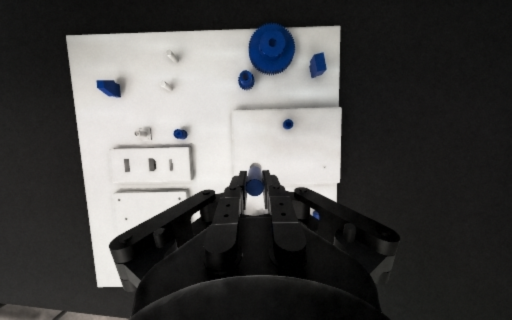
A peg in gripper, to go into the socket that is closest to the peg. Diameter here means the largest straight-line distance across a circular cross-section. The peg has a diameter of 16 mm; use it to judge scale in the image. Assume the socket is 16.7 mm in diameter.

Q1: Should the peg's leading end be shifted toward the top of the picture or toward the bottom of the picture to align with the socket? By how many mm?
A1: 0.0 mm

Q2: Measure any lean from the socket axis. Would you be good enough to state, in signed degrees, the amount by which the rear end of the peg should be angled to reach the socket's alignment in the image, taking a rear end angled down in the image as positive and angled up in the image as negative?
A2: -5.8°

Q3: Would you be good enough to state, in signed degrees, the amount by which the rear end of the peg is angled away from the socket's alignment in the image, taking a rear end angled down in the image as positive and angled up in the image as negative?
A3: +5.8°

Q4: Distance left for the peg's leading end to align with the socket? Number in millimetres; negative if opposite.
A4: -0.4
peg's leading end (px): (255, 172)
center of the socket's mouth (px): (255, 168)
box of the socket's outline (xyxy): [249, 162, 261, 174]
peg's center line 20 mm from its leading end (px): (254, 177)
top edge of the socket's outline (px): (255, 162)
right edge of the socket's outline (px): (261, 168)
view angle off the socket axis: 8.3 degrees
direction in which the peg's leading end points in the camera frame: [0.00, -0.19, 0.98]
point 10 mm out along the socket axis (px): (255, 169)

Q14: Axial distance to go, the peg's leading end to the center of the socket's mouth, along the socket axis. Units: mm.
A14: Can't tell exactly when looking along the axis: probably 22 to 45 mm. A look from the side would settle it.
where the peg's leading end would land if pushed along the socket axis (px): (255, 168)
